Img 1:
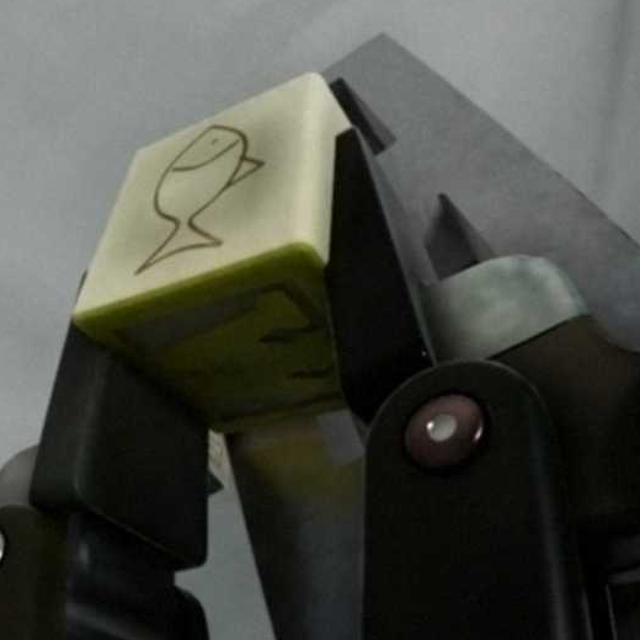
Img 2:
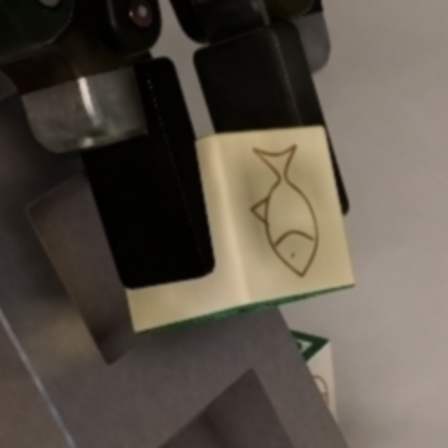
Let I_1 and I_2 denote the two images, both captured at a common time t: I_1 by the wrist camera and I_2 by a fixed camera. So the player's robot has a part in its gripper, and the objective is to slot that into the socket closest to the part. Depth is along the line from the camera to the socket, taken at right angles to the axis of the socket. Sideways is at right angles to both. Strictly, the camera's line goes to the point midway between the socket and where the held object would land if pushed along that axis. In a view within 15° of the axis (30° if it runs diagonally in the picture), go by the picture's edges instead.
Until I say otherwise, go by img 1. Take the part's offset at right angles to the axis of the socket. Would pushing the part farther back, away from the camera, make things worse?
Yes

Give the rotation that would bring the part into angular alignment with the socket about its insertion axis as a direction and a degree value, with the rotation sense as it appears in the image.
anticlockwise 20.5 deg

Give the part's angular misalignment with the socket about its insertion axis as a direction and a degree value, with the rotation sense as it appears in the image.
clockwise 20.5 deg

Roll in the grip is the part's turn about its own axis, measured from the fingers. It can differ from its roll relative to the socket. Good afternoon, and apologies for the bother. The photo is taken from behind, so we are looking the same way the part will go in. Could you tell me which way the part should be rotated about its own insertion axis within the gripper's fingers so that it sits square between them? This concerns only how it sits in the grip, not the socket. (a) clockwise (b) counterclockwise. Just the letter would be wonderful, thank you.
b

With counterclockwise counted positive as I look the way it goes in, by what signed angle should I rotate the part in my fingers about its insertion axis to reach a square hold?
11.0°

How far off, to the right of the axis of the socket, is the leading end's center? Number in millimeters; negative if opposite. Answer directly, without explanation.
-9.5

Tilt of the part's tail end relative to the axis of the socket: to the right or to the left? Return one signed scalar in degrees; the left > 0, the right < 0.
-1.1

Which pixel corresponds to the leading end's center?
[318, 326]

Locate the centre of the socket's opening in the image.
[398, 316]

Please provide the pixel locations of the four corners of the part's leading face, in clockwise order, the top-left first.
[242, 273], [408, 219], [424, 396], [216, 437]

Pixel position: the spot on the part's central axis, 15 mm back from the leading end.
[264, 262]

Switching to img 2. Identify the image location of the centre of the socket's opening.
[121, 249]

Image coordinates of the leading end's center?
[175, 245]

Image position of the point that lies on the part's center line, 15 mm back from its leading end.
[229, 230]

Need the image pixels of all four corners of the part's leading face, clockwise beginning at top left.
[97, 170], [215, 162], [247, 316], [131, 335]

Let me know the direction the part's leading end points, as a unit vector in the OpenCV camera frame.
[-0.72, 0.14, 0.68]

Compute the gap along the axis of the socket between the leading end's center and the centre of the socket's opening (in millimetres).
2.0 mm

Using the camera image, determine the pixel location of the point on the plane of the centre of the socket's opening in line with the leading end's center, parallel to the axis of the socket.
[168, 248]

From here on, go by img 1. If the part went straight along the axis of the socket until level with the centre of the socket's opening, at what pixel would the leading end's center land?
[324, 333]
